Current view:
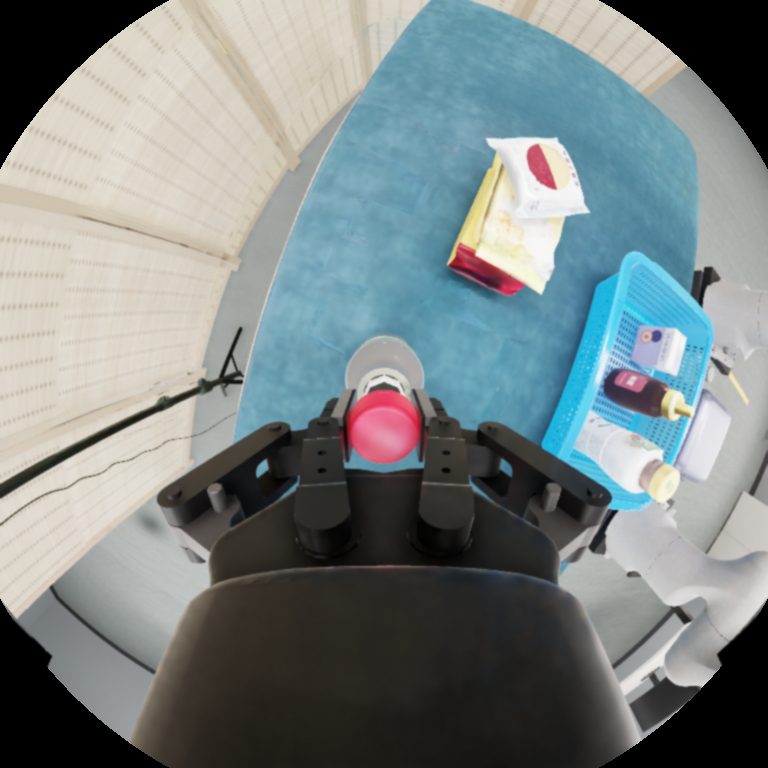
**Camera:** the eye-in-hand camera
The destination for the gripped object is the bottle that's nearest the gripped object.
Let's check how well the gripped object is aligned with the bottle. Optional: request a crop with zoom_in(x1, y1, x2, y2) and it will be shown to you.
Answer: zoom_in(330, 370, 440, 480)
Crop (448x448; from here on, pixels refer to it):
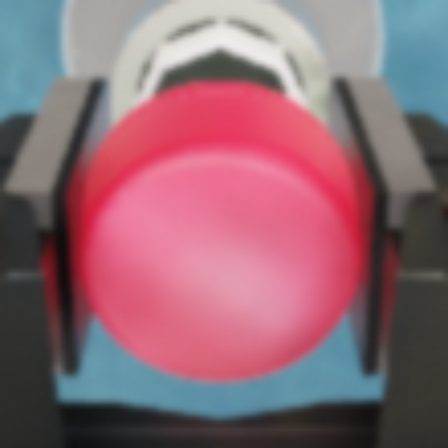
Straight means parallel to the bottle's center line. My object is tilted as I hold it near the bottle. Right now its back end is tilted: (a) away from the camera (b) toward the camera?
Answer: a
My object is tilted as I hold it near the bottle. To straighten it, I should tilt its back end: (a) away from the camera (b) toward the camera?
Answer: b
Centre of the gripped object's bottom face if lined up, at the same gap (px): [217, 200]
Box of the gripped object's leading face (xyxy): [86, 79, 353, 319]
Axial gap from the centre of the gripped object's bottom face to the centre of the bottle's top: 32 mm
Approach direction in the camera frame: [0.01, -0.21, 0.98]
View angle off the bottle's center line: 15 degrees
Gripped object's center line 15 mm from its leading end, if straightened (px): [218, 252]
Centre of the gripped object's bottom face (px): [219, 205]
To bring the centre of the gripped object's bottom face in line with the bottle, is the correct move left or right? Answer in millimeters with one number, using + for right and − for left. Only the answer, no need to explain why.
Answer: 0
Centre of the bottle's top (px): [219, 126]
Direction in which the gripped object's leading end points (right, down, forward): [0.00, -0.34, 0.94]
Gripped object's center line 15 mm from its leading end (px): [220, 269]
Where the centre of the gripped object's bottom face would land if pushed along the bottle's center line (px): [221, 130]
